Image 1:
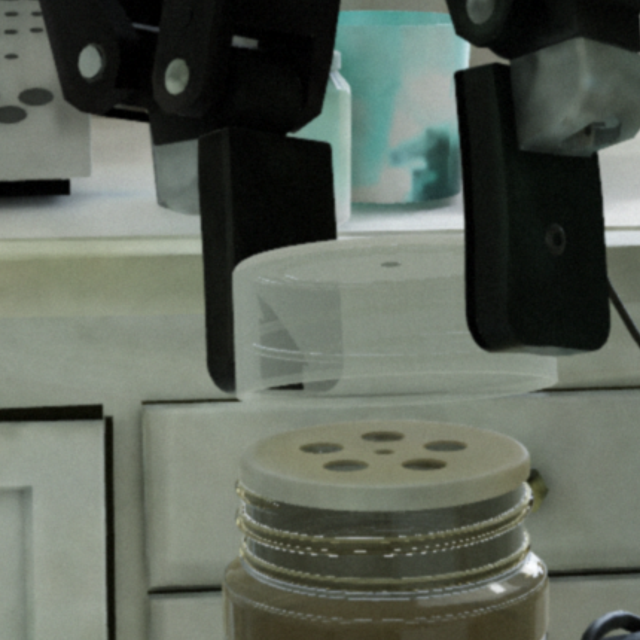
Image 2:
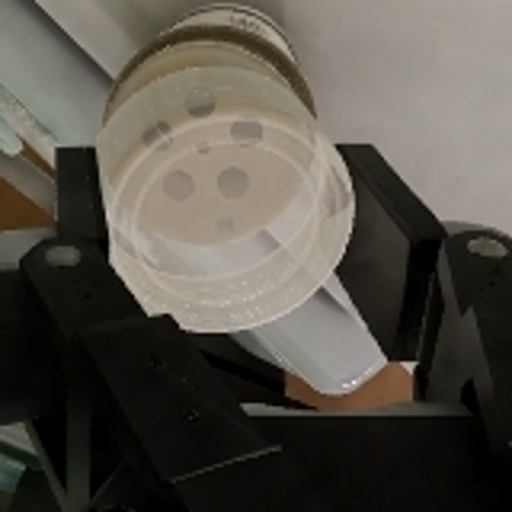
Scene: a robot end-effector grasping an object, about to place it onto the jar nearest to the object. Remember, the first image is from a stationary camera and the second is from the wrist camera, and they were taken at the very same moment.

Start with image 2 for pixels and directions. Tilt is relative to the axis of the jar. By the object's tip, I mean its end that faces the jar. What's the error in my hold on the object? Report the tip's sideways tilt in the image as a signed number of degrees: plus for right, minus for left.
-13°
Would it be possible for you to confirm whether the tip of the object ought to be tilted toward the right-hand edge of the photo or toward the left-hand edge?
It ought to be tilted toward the right-hand edge.
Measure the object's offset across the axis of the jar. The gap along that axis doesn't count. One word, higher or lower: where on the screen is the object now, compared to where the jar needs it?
lower
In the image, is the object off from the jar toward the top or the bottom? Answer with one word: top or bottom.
bottom
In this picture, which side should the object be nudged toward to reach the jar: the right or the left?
It should be nudged toward the left.
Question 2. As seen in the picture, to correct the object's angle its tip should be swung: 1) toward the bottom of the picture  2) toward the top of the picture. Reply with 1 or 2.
1
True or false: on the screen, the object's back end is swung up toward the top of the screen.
False
